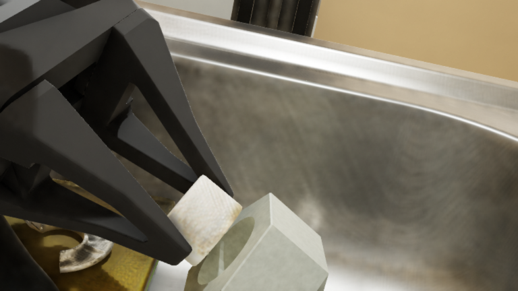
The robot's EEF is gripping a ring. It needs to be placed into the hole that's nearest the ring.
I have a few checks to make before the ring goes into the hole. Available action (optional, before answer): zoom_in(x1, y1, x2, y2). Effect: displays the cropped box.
zoom_in(150, 131, 310, 291)
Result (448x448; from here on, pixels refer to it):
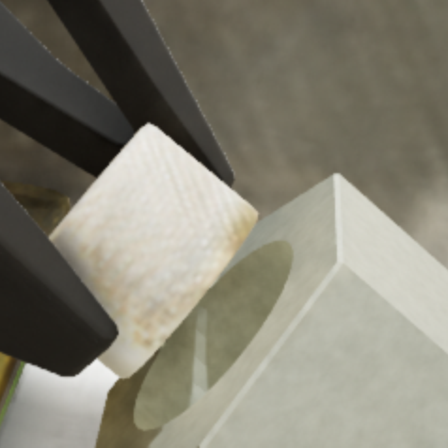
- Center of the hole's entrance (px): (212, 332)
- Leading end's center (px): (192, 295)
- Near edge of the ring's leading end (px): (199, 301)
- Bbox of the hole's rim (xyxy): [133, 240, 292, 430]
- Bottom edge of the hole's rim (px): (135, 426)
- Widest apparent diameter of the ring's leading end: 215 px
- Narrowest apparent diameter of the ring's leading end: 16 px
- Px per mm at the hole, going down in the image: 7.4
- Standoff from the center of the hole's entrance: 5.0 mm
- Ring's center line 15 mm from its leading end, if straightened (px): (111, 227)
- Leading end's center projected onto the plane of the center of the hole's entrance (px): (219, 318)
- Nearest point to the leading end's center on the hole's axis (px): (185, 309)

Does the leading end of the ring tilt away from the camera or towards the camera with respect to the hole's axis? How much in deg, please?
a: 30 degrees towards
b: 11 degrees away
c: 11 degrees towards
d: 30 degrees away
c

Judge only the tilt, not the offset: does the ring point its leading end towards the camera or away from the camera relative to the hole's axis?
Towards

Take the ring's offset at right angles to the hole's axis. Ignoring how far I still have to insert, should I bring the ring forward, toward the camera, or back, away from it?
I should bring it forward.

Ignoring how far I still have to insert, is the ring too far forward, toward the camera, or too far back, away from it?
It's too far back.
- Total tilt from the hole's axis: 11 degrees
